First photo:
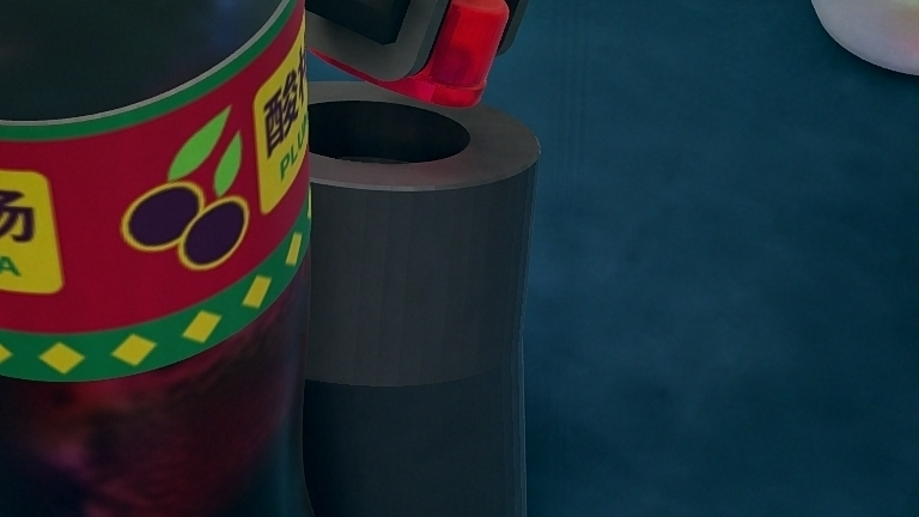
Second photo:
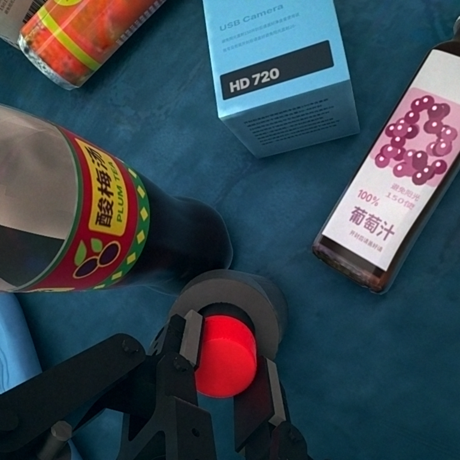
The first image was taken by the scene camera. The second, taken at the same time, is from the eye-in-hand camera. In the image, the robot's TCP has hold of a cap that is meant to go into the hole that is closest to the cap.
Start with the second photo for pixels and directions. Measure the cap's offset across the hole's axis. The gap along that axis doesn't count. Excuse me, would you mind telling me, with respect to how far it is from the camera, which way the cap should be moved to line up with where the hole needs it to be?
Nearer the camera

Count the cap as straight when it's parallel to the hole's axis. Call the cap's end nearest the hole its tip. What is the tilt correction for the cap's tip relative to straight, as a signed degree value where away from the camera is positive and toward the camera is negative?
+16°
